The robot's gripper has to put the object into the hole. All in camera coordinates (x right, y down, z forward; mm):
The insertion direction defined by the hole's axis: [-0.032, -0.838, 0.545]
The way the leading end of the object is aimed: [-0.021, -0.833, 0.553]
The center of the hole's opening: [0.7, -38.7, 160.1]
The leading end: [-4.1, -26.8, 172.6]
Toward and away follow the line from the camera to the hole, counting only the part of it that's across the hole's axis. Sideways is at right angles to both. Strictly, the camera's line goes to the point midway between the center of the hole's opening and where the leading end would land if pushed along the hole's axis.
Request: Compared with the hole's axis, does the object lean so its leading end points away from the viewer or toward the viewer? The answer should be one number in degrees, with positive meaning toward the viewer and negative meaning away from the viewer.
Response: -0.5
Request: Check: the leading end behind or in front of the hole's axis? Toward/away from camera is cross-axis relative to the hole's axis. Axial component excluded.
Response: Behind
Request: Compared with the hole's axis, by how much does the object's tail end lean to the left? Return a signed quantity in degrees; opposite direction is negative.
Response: 0.6
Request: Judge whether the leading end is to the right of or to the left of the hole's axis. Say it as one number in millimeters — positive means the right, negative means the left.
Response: -5.2
